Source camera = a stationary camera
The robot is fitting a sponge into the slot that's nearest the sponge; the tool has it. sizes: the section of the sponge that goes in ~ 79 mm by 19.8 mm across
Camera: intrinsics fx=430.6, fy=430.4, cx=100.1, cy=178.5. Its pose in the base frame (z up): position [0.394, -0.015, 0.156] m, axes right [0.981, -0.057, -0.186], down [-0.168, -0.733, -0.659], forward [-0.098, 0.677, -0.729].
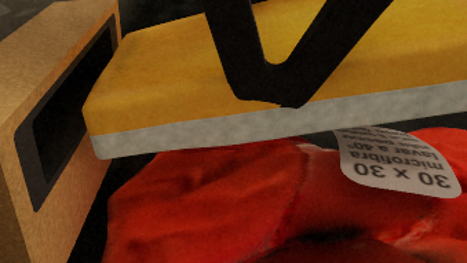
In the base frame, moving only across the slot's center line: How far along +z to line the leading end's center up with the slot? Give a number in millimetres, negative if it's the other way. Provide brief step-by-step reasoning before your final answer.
Move down in the image ≈ 1.3 mm, along [-0.17, -0.58, -0.80]
Move farther from the camera ≈ -23.2 mm, along [0.22, 0.76, -0.61]
z: 1.3 × -0.8 + -23.2 × -0.61 = 13.1 mm
Answer: 13.1

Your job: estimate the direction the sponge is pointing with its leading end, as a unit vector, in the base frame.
[-0.97, 0.20, -0.15]

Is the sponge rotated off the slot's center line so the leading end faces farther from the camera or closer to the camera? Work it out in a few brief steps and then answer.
If it were straight, the sponge would be seen about 75° from end-on
It's seen about 73° from end-on
Its rear end leans 75 - 73 = 2° closer to the camera, so its leading end points farther from the camera
Answer: Farther

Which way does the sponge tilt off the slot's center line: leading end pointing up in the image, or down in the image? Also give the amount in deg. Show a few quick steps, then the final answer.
Leading end at [111, 88]
50 mm back along its center line: [251, 60]
If it were straight, that would be at [252, 85]
The difference has a component of 25.6 px up in the image
At about 3.03 px/mm, that's 25.6 / 3.03 = 8.4 mm
Its rear end leans asin(8.4 / 50) = 10° that way, so its leading end points down in the image
Answer: Down, 10°

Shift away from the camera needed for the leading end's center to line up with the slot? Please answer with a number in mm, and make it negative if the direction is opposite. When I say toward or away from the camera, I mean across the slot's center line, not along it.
-23.2

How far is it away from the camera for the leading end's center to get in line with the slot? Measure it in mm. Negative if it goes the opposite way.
-23.2

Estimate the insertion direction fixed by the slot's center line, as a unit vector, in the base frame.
[-0.96, 0.28, 0.00]

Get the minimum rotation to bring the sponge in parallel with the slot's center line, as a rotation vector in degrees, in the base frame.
[2, 8, -5]
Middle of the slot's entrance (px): [83, 92]
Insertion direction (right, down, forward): [-0.96, -0.04, 0.28]
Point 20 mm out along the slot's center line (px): [144, 91]
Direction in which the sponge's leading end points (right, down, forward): [-0.93, 0.12, 0.34]
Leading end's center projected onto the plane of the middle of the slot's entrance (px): [103, 88]
